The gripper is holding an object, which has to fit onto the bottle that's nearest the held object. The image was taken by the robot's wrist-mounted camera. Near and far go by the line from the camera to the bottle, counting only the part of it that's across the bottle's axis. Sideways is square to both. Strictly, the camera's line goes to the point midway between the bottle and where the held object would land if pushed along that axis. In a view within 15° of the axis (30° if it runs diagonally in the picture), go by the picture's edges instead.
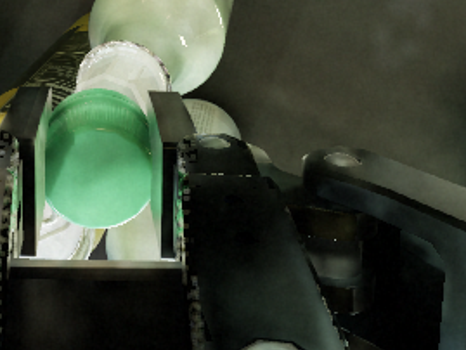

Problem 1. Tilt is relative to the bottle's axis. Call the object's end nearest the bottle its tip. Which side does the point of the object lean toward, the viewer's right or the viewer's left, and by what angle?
The viewer's left, 13°
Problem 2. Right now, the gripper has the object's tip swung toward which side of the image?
Left
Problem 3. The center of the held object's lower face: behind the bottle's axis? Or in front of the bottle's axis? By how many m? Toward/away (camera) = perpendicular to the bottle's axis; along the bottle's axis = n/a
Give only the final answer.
behind, 0.001 m
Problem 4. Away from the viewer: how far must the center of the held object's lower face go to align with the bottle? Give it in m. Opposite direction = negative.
-0.001
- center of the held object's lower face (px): (98, 136)
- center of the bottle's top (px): (108, 113)
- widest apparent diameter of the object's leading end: 106 px
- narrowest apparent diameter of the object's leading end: 95 px
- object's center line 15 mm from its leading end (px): (97, 171)
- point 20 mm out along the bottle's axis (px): (86, 151)
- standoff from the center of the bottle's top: 0.010 m
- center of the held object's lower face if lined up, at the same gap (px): (98, 130)
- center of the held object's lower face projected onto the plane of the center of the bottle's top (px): (108, 119)
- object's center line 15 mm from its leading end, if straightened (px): (80, 168)
